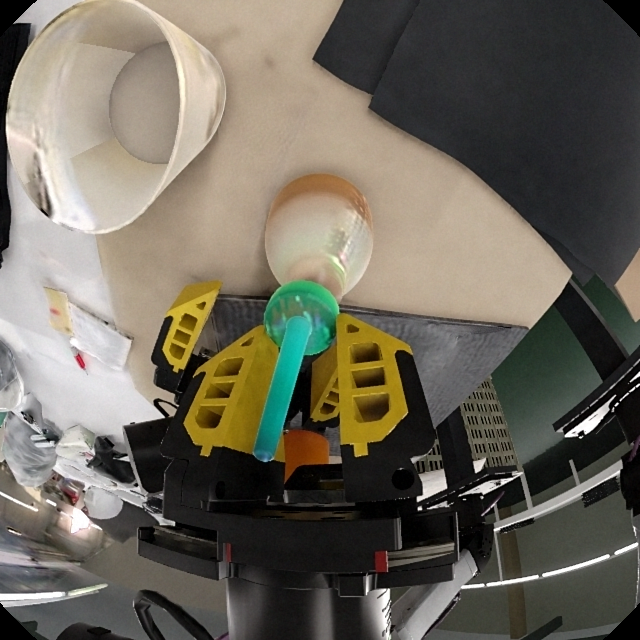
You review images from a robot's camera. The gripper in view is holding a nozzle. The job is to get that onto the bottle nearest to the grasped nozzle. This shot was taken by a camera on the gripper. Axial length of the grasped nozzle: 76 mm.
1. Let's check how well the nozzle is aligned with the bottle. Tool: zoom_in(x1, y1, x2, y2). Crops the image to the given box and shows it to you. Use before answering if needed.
zoom_in(170, 180, 530, 540)
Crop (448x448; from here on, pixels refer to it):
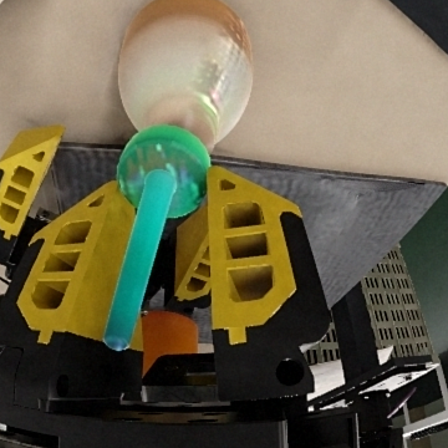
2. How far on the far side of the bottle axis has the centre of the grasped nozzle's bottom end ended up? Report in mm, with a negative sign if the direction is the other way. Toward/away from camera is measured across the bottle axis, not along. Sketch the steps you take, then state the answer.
Leading end at (166, 164), bottle at (181, 142)
Gap along the axis ≈ 5.5 mm
Pushed straight on, it lands at (167, 155)
Its miss has a component of 14.1 px to the far side
Scale that way ≈ 2.14 px/mm
Offset = 14.1 / 2.14 = 6.6 mm
Answer: +6.6
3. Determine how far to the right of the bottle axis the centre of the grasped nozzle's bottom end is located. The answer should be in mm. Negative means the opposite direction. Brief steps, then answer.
Leading end at (166, 164), bottle at (181, 142)
Gap along the axis ≈ 5.5 mm
Pushed straight on, it lands at (167, 155)
Its miss has a component of 12.6 px left
Scale that way ≈ 2.74 px/mm
Offset = 12.6 / 2.74 = 4.6 mm
Answer: -4.6
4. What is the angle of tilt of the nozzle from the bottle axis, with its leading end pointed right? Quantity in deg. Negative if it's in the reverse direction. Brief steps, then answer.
Leading end at (166, 164)
50 mm back along its center line: (135, 261)
If it were straight, that would be at (155, 288)
The difference has a component of 20.2 px left
At about 3.87 px/mm, that's 20.2 / 3.87 = 5.2 mm
Its rear end leans asin(5.2 / 50) = 6° that way, so its leading end points right
Answer: +6
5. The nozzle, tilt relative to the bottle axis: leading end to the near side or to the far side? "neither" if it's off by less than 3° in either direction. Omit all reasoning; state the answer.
far side
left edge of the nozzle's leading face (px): (123, 159)
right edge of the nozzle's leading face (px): (210, 170)
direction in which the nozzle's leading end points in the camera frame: [0.11, -0.50, 0.86]
